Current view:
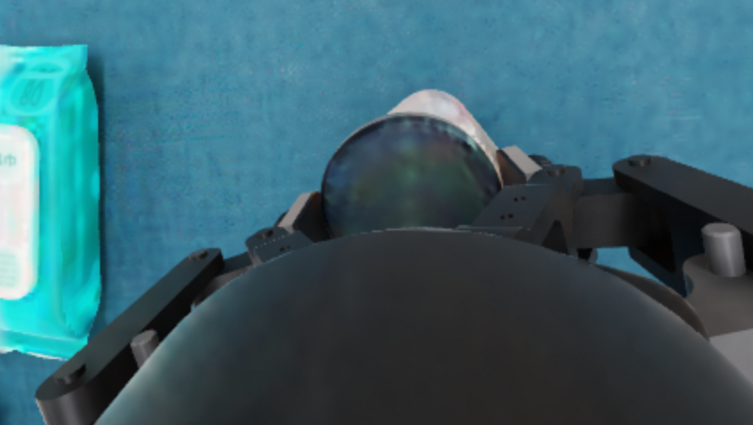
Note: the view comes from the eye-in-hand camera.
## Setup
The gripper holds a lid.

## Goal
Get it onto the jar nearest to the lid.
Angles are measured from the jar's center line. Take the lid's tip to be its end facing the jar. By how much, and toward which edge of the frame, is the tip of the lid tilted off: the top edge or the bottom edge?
8° toward the top edge
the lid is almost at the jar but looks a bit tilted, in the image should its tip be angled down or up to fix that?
its tip should be angled down.
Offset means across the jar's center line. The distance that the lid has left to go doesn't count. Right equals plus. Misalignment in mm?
-7 mm
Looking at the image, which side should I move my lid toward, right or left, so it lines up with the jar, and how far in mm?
Right, 7 mm
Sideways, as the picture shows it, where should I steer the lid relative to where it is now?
Further right
